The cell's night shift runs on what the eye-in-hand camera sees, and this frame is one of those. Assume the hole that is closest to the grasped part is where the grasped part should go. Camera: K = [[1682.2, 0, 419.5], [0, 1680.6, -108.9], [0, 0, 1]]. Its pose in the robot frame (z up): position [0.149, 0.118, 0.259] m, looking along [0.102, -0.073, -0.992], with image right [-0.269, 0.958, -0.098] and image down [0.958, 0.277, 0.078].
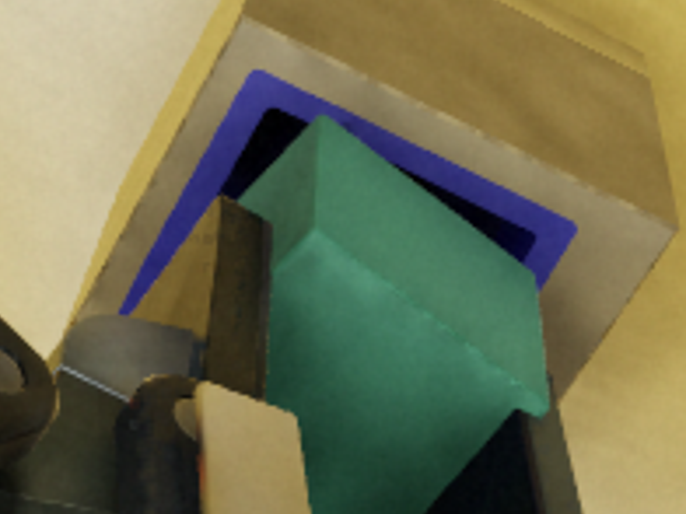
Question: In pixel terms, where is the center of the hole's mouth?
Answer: [342, 282]
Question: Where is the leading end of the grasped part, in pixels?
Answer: [343, 284]
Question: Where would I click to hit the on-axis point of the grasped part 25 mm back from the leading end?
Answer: [344, 417]
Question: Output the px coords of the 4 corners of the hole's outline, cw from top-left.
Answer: [268, 103], [546, 237], [408, 446], [143, 325]
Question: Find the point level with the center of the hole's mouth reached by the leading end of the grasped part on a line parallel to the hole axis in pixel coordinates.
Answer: [345, 270]
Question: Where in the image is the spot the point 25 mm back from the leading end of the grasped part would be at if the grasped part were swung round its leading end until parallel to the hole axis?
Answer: [325, 418]
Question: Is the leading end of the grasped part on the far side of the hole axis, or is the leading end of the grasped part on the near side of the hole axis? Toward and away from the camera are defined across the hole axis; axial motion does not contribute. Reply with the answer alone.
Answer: near side
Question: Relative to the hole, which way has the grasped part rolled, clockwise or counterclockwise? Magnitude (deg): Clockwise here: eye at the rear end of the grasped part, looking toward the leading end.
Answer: clockwise, 14°
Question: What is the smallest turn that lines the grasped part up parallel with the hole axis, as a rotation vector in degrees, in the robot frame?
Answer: [4, 1, -1]
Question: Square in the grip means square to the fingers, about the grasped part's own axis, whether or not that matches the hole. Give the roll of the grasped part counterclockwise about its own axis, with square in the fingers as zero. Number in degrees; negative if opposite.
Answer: -8
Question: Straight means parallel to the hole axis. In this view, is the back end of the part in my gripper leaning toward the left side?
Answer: No
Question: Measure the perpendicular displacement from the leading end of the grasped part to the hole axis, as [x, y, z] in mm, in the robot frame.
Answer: [1.7, 0.0, -0.4]
